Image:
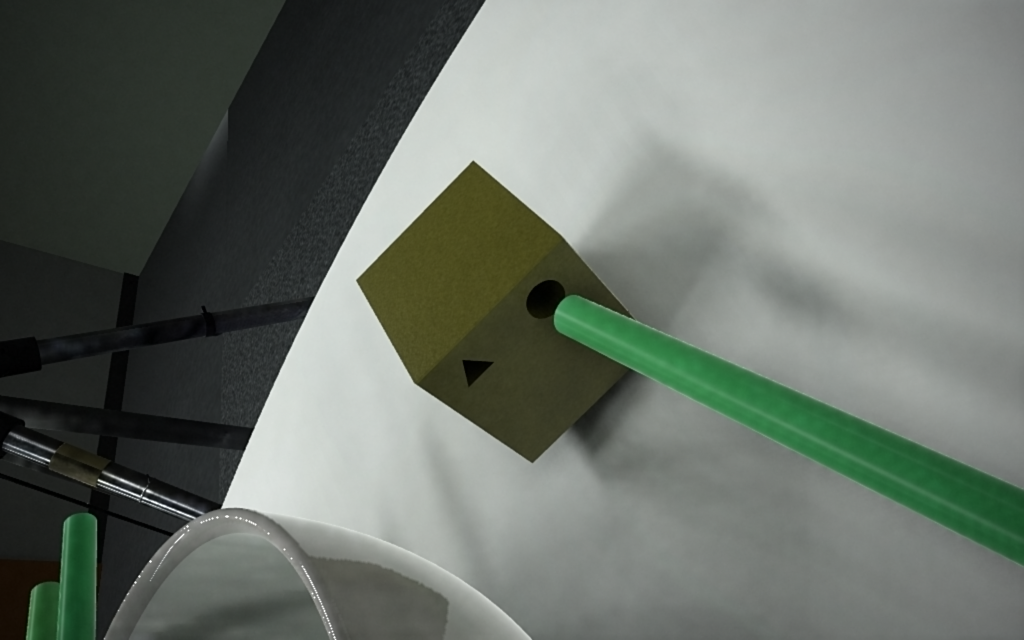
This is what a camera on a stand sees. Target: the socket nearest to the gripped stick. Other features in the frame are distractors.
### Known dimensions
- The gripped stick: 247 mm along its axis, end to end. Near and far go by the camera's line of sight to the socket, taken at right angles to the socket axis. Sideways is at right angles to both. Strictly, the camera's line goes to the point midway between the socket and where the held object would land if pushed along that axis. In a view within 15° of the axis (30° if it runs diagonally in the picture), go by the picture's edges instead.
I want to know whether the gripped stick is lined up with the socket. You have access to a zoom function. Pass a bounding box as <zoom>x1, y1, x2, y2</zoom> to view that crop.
<zoom>480, 220, 670, 410</zoom>
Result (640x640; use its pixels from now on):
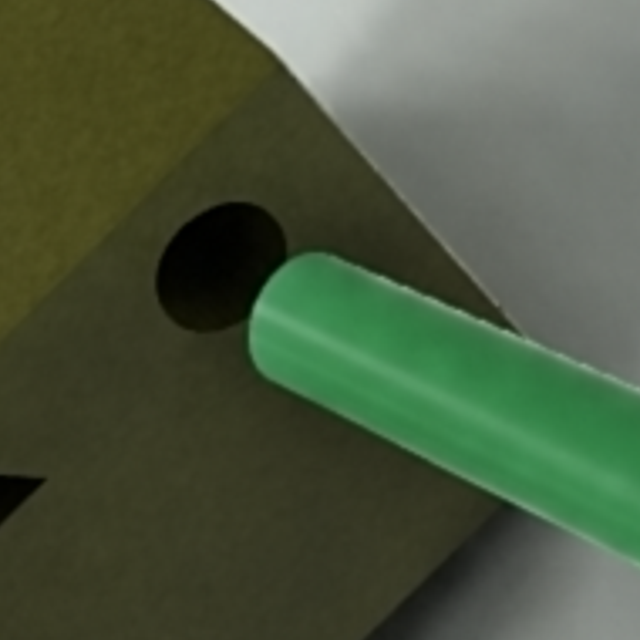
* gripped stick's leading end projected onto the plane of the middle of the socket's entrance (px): [227, 242]
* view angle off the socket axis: 42.0°
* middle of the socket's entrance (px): [222, 268]

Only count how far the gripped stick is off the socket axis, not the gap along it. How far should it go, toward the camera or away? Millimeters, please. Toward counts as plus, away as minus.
-1.2 mm

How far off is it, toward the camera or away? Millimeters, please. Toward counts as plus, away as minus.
+1.2 mm
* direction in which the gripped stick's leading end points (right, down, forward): [-0.60, -0.32, 0.73]
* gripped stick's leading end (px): [302, 318]
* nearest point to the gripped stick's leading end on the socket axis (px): [295, 344]
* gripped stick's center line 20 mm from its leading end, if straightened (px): [493, 511]
